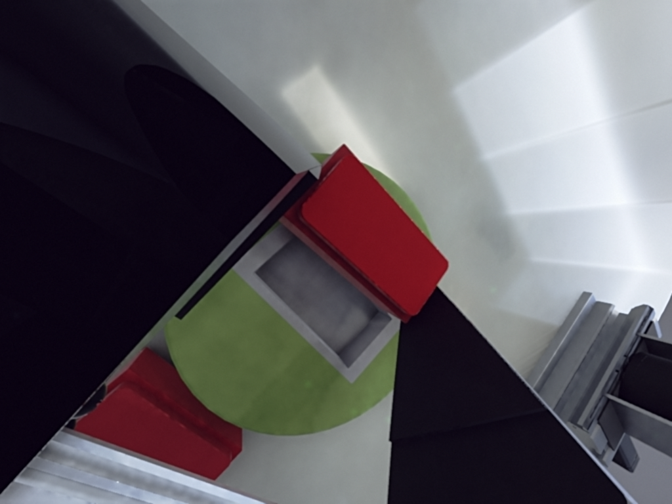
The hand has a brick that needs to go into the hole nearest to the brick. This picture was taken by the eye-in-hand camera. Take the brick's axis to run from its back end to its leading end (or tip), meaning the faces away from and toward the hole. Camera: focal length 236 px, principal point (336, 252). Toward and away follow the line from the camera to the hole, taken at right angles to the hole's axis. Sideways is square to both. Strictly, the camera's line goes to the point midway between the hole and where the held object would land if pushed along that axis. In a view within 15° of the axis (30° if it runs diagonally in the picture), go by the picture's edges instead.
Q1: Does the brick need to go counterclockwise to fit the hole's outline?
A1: No
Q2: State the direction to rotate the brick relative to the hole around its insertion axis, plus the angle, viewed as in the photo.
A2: clockwise, 8°
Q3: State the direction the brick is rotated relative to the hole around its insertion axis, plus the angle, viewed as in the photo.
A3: counterclockwise, 8°
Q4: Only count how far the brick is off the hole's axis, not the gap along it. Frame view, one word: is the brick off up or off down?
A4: up
